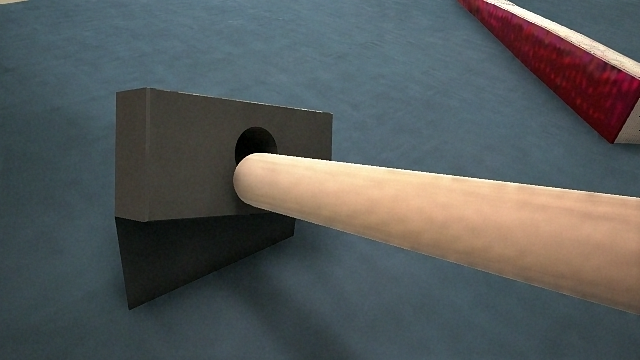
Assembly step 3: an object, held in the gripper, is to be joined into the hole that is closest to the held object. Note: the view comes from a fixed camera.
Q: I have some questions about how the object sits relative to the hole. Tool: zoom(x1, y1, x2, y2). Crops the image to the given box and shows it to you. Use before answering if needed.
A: zoom(130, 20, 430, 320)
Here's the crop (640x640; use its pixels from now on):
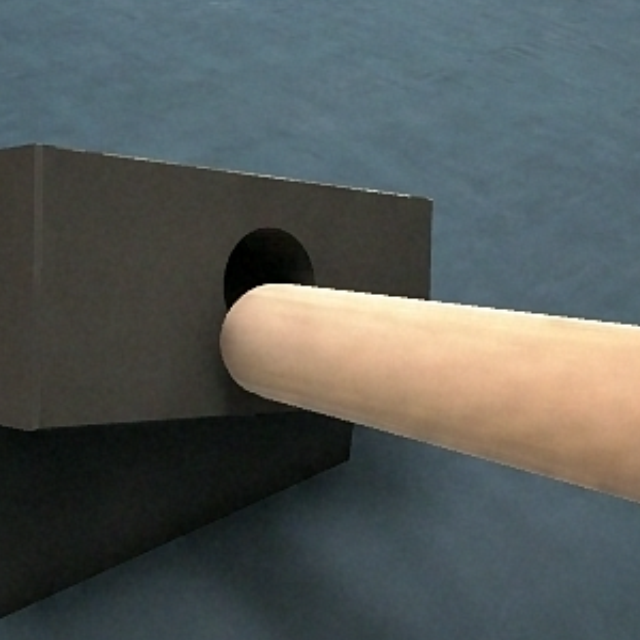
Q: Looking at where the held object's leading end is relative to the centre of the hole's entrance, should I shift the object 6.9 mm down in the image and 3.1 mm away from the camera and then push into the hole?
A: Not yet. That move goes the wrong way. Swing the object's back end 4° up in the image and 10° away from the camera, pivoting on its leading end. Move the object 6.9 mm up in the image and 3.1 mm away from the camera. Then slide it straight in.
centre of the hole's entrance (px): (271, 286)
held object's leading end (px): (263, 338)
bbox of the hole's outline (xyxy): [223, 227, 315, 345]
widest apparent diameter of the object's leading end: 106 px
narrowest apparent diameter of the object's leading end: 92 px
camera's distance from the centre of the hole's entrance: 14.5 cm
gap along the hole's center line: 2.5 mm
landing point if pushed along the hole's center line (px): (251, 337)
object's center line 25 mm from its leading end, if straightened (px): (404, 346)
